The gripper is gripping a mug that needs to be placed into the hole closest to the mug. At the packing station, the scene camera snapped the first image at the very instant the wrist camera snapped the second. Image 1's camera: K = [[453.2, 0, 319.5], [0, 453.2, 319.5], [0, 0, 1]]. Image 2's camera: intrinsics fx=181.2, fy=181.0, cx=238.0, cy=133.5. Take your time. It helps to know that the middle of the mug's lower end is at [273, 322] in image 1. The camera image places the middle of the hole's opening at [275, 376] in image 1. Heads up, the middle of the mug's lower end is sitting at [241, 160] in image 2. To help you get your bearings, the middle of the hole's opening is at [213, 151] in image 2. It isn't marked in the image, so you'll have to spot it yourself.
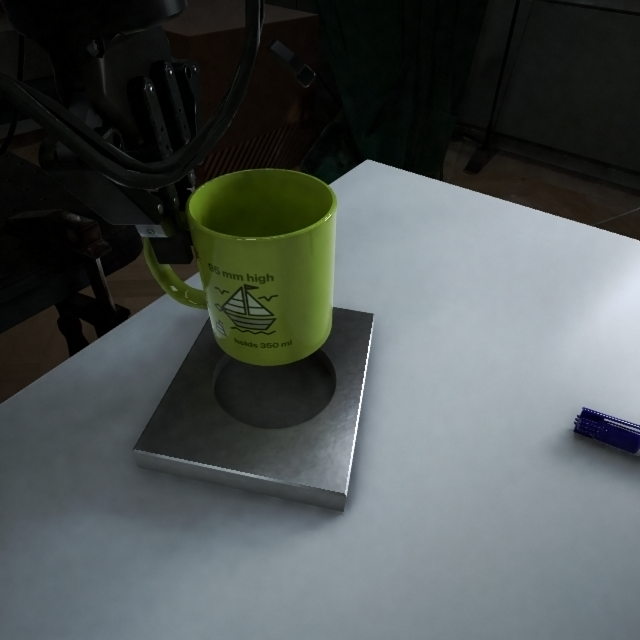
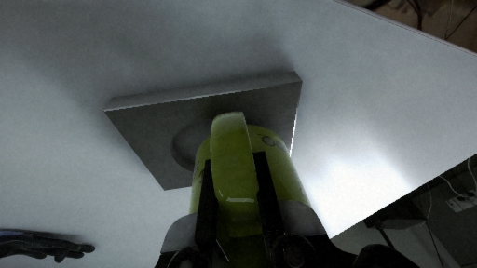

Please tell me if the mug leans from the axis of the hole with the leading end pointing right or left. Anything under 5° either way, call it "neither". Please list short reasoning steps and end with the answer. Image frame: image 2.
Leading end at [241, 160]
50 mm back along its center line: [248, 213]
If it were straight, that would be at [250, 214]
The difference has a component of 1.5 px left
At about 1.38 px/mm, that's 1.5 / 1.38 = 1.1 mm
Its back end leans asin(1.1 / 50) = 1° that way, so its leading end points right
Final answer: neither
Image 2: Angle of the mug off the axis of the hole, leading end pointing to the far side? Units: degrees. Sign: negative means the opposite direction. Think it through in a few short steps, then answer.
If it were straight, the mug would be seen about 52° from end-on
It's seen about 49° from end-on
Its back end leans 52 - 49 = 3° to the near side, so its leading end points to the far side
Final answer: +3
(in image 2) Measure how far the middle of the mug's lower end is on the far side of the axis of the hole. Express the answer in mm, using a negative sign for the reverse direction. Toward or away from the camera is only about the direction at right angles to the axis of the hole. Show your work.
Image 2: leading end at [241, 160], hole at [213, 151]
Image 1: leading end at [273, 322], hole at [275, 376]
Let g be the gap along the axis, d the offset away from image 2's camera, and s the offset to the right in image 2
s ≈ 27.3 mm
In image 2 it looks 9.1 mm out along the axis: 0.75 g + 0.66 d - 0.06 s = 9.1
In image 1 it looks -0.8 mm across the axis (right is positive): 0.93 d + 0.36 s = -0.8
Solving: g = 24.4 mm, d = -11.4 mm
Final answer: -11.4
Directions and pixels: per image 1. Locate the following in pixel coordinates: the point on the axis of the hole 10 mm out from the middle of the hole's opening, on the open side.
[274, 367]
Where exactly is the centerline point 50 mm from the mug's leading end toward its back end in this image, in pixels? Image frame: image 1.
[267, 264]
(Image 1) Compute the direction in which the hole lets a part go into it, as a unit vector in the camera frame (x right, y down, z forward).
[-0.06, 0.74, 0.67]
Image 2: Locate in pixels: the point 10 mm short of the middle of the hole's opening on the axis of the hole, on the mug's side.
[213, 158]
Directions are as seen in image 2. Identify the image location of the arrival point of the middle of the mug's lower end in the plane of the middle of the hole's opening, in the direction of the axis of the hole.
[238, 141]
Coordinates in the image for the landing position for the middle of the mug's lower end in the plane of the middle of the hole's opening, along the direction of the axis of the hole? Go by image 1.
[273, 346]
